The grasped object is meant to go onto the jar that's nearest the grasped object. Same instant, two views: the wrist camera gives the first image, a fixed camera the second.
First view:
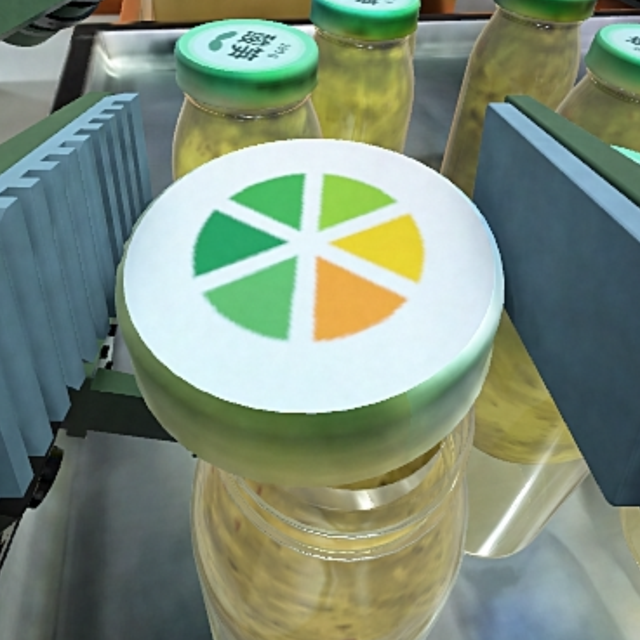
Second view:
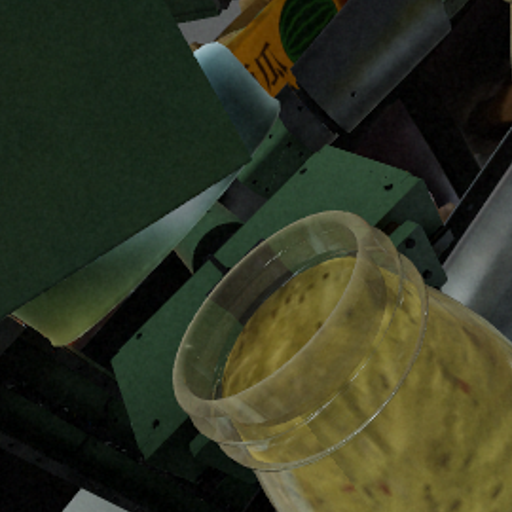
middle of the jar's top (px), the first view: (346, 370)
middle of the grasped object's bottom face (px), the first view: (311, 301)
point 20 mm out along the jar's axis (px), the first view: (358, 293)
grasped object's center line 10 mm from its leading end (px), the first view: (309, 255)
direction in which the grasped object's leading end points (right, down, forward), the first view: [0.02, 0.77, 0.63]
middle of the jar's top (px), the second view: (261, 299)
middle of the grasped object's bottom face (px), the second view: (168, 219)
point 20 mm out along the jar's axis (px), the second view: (175, 217)
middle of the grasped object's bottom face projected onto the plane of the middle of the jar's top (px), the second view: (245, 291)
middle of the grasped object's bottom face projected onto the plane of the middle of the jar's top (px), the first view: (305, 375)

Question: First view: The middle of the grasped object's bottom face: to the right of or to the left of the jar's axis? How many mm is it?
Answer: left, 7 mm

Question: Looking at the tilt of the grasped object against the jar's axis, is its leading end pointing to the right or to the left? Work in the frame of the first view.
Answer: right

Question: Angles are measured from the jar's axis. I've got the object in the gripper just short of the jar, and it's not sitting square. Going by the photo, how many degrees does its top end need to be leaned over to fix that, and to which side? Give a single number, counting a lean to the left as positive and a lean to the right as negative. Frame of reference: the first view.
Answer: -4°

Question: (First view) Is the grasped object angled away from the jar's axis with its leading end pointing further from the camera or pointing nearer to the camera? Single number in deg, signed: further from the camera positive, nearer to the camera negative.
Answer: 3

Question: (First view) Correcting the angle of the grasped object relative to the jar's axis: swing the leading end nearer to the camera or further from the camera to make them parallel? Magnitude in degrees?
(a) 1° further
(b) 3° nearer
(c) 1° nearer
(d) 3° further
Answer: b

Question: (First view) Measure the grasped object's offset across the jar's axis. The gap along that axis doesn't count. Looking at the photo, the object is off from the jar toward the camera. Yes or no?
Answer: Yes

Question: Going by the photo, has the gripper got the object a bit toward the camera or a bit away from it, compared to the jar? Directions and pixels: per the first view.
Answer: A bit toward the camera, 2 mm.
